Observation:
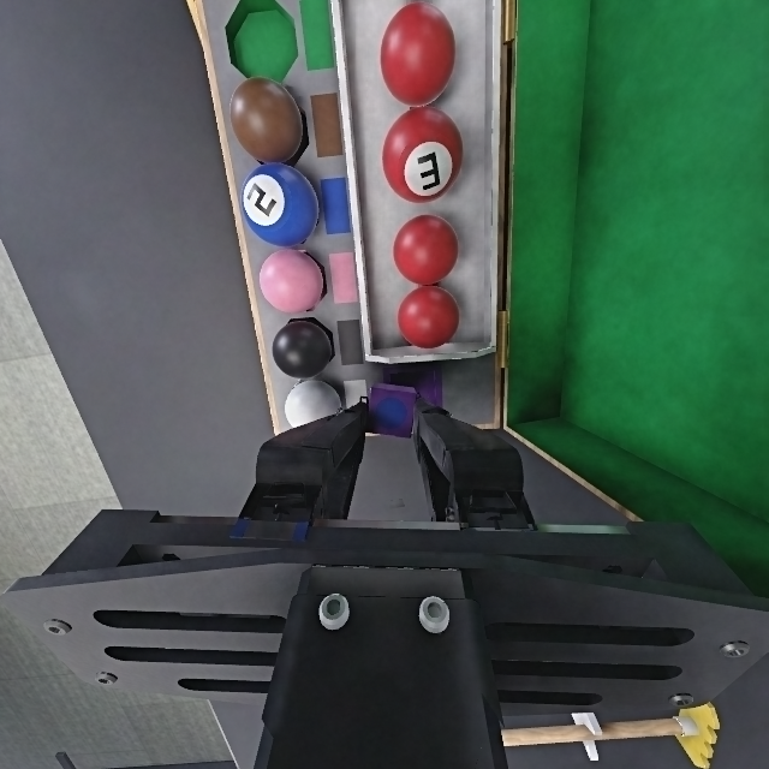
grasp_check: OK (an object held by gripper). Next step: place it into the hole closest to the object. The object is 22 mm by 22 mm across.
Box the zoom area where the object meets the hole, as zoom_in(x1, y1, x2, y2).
zoom_in(290, 320, 450, 480)
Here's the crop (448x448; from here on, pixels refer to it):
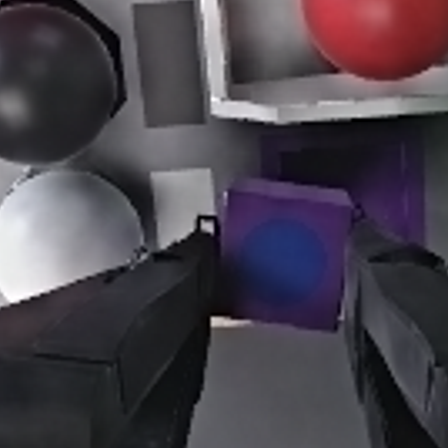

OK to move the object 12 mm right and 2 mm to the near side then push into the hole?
Not yet. Tilt the object's tail end 10° to the far side, pivoting on its leading end. Turn it 11° counterclockwise, as seen from its tail end. Then make that move, and slide it straight in.

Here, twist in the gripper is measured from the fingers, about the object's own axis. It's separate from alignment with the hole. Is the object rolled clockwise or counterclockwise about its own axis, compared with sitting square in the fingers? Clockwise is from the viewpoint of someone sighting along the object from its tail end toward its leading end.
clockwise

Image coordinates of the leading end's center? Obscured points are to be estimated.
(283, 239)

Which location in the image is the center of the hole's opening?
(344, 208)

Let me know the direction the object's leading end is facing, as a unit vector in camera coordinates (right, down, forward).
[0.03, -0.11, 0.99]

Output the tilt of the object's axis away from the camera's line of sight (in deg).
10

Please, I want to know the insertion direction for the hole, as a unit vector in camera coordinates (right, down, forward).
[0.03, -0.28, 0.96]

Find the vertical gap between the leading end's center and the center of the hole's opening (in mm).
9

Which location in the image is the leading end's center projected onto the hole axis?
(346, 223)

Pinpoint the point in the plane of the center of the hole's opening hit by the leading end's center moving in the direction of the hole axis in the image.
(283, 224)

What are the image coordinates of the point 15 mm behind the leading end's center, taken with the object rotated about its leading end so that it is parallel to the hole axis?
(282, 269)
